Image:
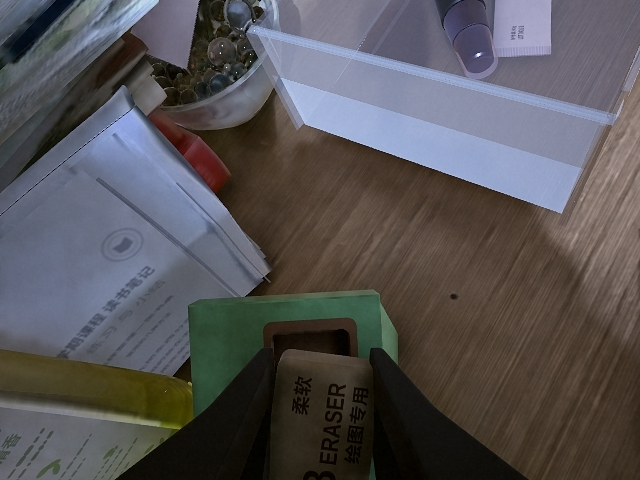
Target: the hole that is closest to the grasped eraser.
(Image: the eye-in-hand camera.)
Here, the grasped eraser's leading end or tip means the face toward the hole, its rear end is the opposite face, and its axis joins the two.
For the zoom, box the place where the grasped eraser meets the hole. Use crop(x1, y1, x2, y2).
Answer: crop(190, 210, 460, 480)
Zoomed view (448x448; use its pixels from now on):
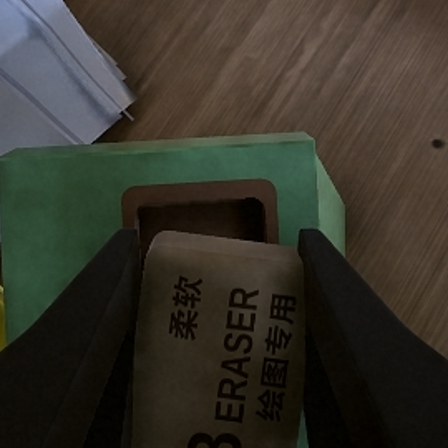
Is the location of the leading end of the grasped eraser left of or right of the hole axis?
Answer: right
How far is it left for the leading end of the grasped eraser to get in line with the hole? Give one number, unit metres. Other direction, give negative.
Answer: 0.0017
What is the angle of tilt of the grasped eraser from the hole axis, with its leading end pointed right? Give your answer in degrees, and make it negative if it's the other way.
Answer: 1.5
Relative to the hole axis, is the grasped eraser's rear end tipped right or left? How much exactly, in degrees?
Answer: left, 1.5 degrees
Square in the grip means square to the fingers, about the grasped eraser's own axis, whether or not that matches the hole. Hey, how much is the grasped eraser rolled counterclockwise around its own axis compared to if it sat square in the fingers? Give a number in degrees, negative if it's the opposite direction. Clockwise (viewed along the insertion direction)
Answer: -7.6
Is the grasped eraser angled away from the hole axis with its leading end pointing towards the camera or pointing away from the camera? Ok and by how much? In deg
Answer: away, 1.7 degrees
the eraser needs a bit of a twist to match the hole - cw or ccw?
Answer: ccw
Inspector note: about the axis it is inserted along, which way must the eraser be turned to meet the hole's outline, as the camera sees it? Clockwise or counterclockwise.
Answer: counterclockwise
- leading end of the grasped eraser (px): (216, 358)
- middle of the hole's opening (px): (204, 302)
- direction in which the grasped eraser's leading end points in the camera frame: [0.01, 0.04, 1.00]
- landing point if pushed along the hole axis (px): (213, 299)
